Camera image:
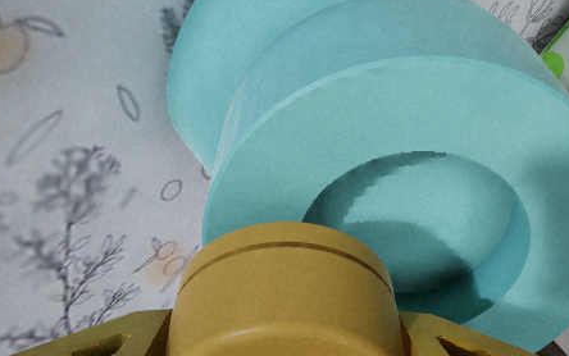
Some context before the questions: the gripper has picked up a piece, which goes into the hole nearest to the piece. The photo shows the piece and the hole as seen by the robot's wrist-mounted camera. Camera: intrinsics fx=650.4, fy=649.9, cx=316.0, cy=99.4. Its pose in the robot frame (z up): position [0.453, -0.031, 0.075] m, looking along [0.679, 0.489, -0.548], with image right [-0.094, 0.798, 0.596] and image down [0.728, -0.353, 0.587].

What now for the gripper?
Tilt the piece's rear end 6.4° toward the viewer, pivoting on its leading end. Move the piece 19.0 mm to the right. Then slide it straight in.

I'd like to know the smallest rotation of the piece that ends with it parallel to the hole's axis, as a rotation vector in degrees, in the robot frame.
[1, -5, -3]

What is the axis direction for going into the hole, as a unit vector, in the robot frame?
[0.27, 0.58, -0.77]

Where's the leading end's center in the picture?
[285, 297]

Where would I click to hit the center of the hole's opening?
[412, 250]

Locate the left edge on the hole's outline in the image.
[296, 260]

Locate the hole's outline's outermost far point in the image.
[415, 334]

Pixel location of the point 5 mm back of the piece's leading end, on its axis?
[285, 328]

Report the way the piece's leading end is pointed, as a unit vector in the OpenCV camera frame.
[-0.03, -0.55, 0.83]

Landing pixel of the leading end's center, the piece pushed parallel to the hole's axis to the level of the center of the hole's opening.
[287, 251]

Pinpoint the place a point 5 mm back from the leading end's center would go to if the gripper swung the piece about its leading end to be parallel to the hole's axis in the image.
[284, 325]

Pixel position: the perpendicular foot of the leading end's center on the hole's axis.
[423, 296]
